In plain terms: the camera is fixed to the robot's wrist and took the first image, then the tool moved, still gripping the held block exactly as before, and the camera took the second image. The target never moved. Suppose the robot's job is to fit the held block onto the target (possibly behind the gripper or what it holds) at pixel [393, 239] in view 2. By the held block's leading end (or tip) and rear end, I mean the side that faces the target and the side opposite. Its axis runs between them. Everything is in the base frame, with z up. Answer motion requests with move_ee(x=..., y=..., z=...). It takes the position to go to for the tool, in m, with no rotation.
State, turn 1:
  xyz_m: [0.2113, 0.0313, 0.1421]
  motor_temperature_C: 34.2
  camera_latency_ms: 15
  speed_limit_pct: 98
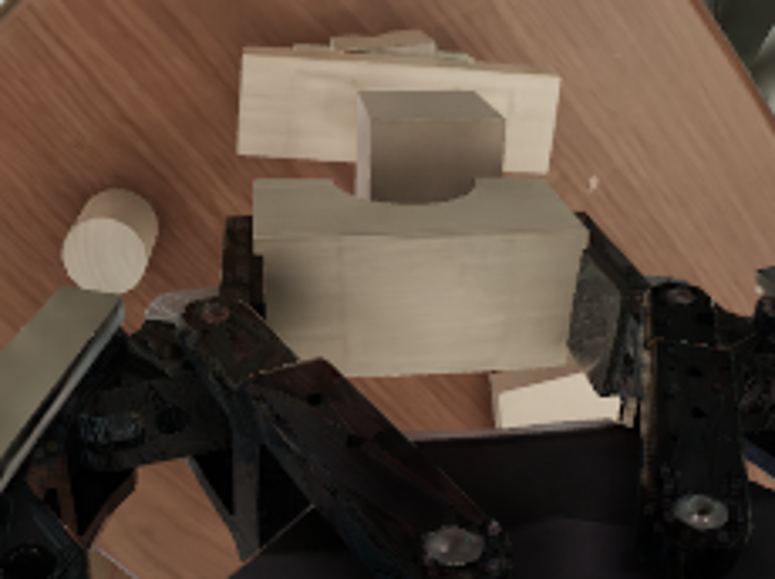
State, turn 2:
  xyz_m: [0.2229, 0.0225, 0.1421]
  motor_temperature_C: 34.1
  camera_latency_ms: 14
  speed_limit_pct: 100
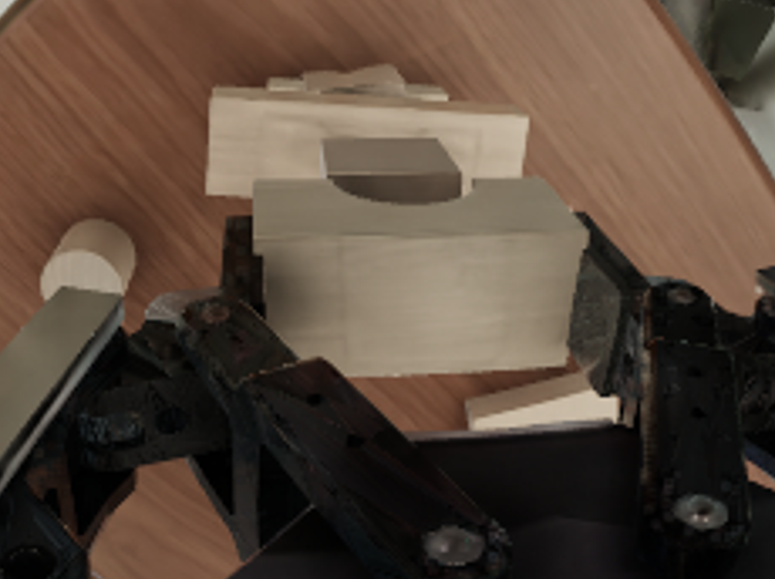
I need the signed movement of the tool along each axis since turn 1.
[0.0116, -0.0088, 0.0000]
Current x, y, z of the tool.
[0.2229, 0.0225, 0.1421]
